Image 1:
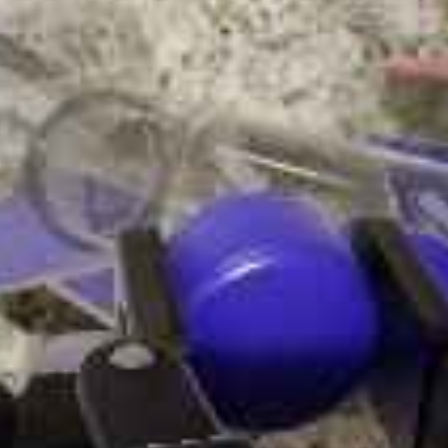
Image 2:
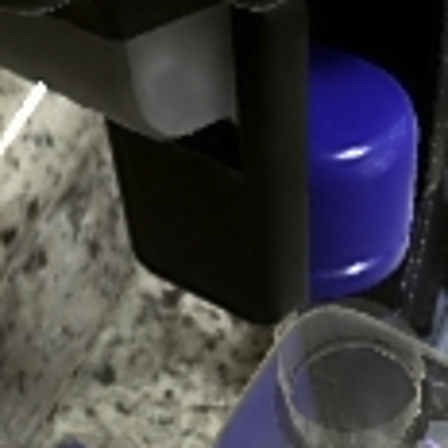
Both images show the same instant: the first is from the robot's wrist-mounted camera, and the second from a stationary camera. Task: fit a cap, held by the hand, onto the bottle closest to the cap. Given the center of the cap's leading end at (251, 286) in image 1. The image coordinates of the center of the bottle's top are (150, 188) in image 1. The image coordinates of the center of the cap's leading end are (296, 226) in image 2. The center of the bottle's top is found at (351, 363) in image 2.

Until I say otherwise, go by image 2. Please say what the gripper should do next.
Tilt the cap's back end 6° left and 22° towards the camera, pivoting on its leading end. Shift the cap 5.5 mm right and 7.0 mm towards the camera. Then push it straight on.

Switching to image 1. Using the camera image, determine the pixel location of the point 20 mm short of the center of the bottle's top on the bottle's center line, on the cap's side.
(207, 209)

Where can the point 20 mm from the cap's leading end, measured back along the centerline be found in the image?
(278, 351)

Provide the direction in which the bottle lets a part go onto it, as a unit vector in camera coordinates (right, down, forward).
[-0.40, -0.20, 0.89]

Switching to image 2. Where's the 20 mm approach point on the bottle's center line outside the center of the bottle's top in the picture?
(347, 316)

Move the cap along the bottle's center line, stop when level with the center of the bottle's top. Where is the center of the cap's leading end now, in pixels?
(315, 330)

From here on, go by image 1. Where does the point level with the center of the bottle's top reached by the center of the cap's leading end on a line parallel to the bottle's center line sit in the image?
(143, 238)

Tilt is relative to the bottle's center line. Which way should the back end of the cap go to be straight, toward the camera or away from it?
Away from the camera, by 15°.
